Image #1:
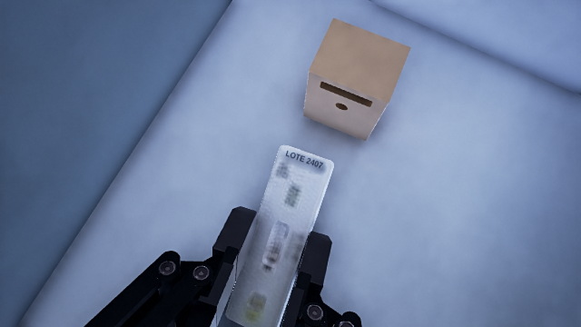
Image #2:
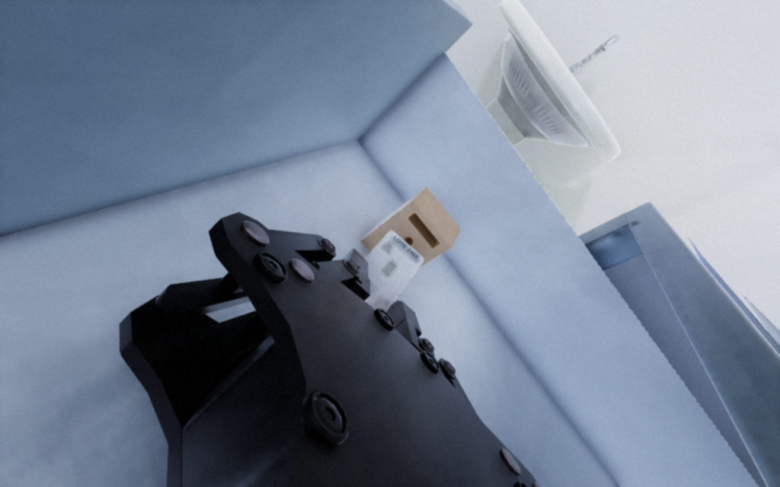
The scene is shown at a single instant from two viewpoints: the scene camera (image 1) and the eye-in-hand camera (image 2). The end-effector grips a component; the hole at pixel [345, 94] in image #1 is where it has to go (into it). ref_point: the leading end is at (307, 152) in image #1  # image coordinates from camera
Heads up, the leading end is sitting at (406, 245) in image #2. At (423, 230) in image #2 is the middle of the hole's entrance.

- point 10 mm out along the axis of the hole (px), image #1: (335, 116)
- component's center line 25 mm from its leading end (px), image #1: (285, 219)
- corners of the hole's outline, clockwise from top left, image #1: (320, 80), (373, 101), (370, 107), (319, 87)
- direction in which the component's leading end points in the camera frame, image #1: [0.31, -0.94, -0.11]
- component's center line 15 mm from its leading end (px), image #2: (388, 268)
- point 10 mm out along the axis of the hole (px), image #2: (418, 239)
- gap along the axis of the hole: 28.1 mm
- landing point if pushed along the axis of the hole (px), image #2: (424, 221)
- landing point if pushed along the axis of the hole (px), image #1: (337, 86)

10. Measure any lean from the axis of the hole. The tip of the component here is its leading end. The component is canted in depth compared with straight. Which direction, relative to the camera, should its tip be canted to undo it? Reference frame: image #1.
Away from the camera

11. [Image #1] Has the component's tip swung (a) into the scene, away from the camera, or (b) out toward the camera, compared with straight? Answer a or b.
b

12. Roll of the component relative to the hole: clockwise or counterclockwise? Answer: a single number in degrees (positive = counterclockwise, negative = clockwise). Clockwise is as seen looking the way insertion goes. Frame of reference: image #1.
10

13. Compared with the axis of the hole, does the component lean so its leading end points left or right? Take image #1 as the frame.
left

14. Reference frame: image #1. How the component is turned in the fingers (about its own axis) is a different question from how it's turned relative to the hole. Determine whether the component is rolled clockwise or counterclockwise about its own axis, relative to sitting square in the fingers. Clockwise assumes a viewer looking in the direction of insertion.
counterclockwise

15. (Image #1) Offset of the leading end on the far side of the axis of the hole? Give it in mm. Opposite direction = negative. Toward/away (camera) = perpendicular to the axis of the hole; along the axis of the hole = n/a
-3.3

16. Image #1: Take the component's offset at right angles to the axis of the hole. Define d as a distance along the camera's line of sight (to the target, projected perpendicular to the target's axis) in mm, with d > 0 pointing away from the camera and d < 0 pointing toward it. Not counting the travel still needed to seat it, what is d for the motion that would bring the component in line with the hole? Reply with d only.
3.3
